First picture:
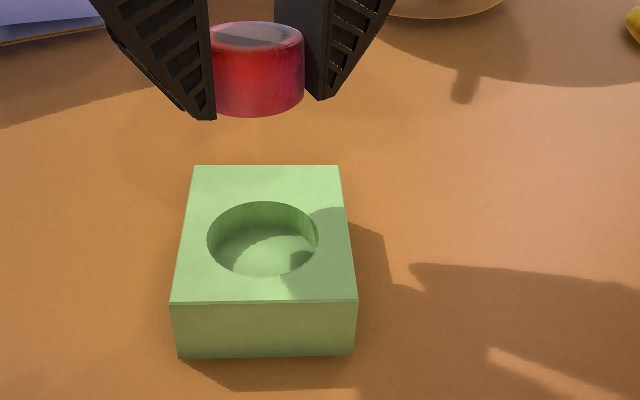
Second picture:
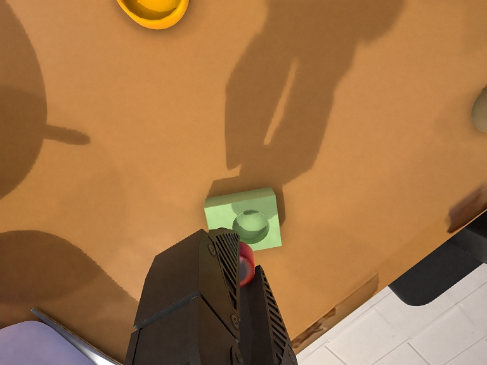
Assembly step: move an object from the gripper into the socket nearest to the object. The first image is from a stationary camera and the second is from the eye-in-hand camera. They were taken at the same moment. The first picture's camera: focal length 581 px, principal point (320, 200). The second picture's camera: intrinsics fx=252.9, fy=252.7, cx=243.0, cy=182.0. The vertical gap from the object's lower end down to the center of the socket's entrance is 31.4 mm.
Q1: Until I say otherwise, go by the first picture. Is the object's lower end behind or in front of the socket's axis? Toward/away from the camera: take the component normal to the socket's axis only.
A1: Behind
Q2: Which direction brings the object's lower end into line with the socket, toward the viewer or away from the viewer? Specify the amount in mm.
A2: 13.8 mm toward
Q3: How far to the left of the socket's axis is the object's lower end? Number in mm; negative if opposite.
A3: 1.6
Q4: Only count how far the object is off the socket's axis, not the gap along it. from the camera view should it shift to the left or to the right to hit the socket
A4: to the right
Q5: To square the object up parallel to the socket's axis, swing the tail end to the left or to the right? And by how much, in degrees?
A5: 1 deg right
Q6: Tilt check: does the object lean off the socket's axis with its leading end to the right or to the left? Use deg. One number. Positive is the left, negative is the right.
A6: -1
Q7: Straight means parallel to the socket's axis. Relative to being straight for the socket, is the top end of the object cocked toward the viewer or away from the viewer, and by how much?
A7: Away from the viewer, 6°
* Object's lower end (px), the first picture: (252, 98)
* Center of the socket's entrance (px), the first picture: (263, 236)
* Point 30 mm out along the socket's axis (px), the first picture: (260, 135)
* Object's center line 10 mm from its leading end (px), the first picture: (250, 56)
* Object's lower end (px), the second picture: (235, 256)
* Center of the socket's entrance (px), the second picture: (250, 227)
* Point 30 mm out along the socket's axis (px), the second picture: (255, 248)
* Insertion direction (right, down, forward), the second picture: [-0.08, -0.27, 0.96]
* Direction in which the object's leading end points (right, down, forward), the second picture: [0.03, -0.32, 0.95]
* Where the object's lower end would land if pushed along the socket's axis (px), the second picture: (233, 233)
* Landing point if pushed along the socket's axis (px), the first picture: (255, 201)
